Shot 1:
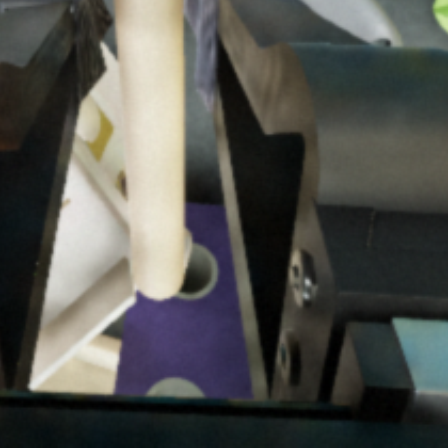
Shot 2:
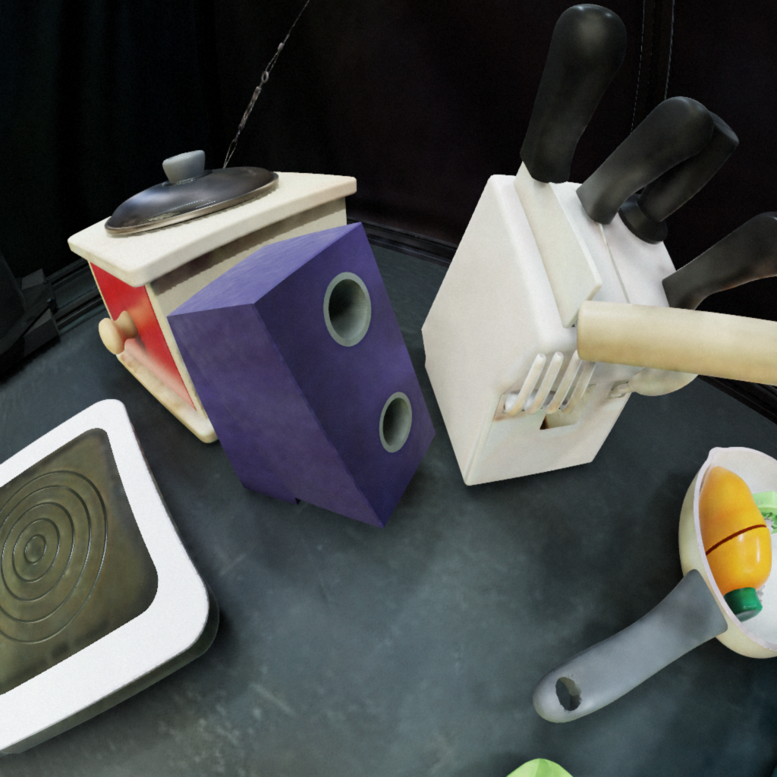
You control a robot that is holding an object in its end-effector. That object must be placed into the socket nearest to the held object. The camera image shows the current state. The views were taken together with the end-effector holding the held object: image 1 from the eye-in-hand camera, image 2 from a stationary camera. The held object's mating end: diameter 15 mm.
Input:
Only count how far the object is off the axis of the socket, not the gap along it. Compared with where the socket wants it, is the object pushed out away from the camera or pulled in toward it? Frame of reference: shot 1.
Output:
Pushed out
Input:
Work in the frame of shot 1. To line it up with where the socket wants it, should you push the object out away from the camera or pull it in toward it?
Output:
Pull in
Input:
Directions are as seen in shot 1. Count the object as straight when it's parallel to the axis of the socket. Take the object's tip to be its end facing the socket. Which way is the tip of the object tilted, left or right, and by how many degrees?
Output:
Left, 2 degrees
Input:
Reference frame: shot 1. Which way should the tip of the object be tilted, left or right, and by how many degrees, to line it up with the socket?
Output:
Right, 2 degrees
